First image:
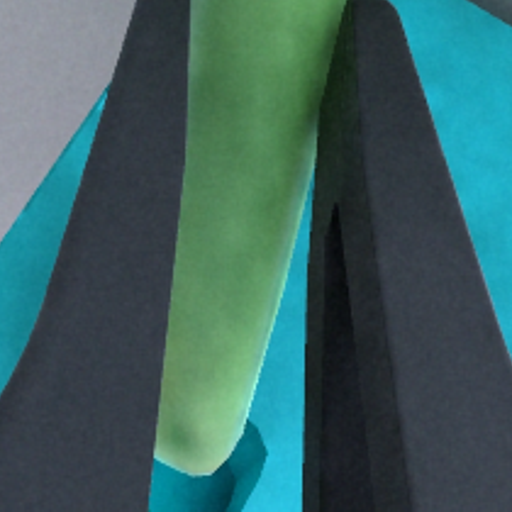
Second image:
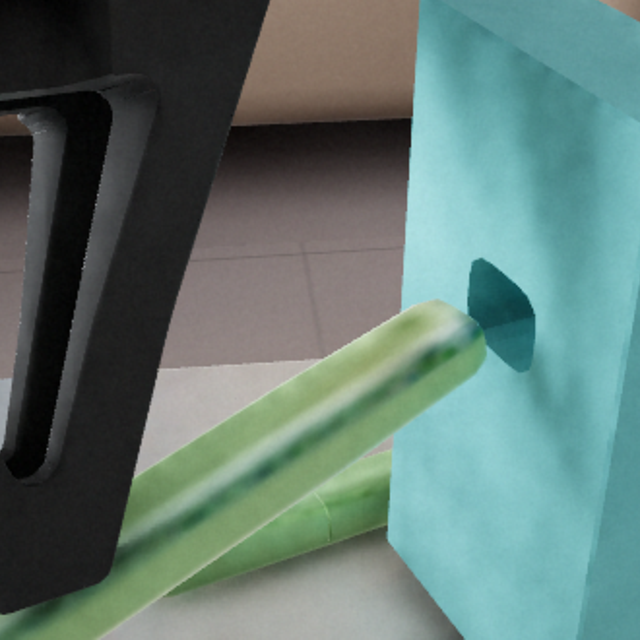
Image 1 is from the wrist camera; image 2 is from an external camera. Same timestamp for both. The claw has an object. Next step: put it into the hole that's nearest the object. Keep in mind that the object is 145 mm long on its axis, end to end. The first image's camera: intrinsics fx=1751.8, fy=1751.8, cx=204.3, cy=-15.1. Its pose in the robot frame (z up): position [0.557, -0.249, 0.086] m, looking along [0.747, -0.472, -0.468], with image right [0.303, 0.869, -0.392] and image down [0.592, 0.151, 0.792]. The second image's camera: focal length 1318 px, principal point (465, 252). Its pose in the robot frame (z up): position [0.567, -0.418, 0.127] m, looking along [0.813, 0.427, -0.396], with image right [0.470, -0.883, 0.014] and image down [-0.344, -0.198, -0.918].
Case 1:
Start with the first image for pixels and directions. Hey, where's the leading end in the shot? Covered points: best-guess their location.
(175, 432)
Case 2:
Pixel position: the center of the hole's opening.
(177, 449)
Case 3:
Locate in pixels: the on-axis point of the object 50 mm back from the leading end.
(224, 158)
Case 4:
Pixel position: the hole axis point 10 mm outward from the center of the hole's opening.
(192, 430)
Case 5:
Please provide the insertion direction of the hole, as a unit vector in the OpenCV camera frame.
[-0.18, 0.43, 0.88]
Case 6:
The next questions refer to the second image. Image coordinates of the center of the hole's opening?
(500, 314)
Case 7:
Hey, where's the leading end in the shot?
(463, 327)
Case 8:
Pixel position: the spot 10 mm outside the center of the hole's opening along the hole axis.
(445, 329)
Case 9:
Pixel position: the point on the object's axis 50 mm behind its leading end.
(190, 507)
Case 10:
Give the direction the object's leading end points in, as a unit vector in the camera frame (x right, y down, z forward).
[0.73, -0.45, 0.52]
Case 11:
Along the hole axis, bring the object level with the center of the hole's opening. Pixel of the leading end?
(505, 315)
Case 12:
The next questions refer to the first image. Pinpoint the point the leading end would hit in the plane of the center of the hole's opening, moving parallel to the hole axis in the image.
(164, 446)
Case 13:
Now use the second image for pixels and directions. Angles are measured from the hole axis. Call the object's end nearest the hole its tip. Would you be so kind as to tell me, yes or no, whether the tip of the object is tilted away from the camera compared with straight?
Yes
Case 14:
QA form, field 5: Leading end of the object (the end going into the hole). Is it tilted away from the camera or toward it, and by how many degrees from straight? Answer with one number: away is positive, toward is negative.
2°
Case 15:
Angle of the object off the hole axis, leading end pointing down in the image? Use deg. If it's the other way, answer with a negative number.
-16
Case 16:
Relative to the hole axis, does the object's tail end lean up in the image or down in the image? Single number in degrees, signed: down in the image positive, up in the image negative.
16
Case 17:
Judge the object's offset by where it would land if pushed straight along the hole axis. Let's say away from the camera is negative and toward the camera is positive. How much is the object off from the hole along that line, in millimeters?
+1.5 mm
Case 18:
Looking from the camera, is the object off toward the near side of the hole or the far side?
Near side
